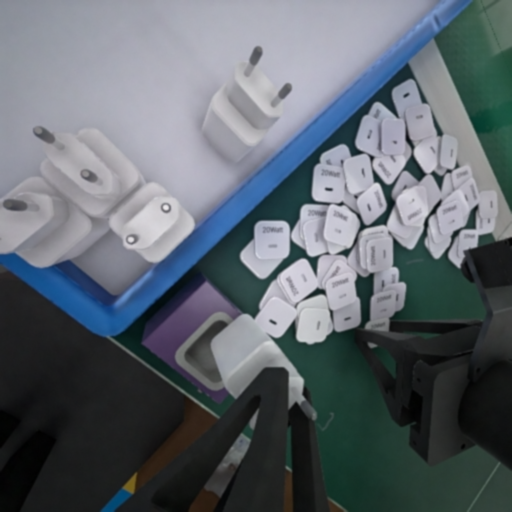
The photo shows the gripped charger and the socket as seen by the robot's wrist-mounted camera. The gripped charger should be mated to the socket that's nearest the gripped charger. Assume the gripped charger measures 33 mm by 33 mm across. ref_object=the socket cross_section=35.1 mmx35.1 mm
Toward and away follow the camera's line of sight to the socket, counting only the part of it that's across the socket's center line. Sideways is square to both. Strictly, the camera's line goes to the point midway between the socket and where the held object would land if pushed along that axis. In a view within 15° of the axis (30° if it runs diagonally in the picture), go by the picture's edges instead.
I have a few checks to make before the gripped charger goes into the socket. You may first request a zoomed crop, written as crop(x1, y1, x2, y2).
crop(150, 240, 360, 450)
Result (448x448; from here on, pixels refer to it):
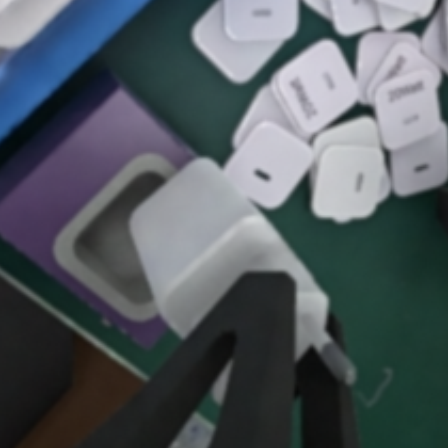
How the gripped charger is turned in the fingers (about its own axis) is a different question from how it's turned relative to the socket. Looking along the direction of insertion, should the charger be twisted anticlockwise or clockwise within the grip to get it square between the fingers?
anticlockwise
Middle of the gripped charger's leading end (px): (193, 219)
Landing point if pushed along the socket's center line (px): (192, 217)
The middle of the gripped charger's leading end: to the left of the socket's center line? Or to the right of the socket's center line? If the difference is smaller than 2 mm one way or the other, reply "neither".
Right
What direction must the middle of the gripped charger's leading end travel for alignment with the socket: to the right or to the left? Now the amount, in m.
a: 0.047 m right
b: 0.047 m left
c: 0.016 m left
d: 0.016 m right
c
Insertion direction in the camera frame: [-0.32, -0.12, 0.94]
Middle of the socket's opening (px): (145, 238)
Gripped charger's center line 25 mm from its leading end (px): (218, 259)
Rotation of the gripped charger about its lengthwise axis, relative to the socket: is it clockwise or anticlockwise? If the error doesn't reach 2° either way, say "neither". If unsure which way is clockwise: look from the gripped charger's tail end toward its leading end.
Clockwise
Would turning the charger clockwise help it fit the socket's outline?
No.
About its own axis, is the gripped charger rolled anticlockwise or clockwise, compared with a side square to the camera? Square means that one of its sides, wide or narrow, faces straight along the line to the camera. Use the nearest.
Anticlockwise
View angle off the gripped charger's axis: 30.2°
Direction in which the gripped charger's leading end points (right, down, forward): [-0.33, -0.12, 0.94]
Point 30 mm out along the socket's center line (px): (166, 292)
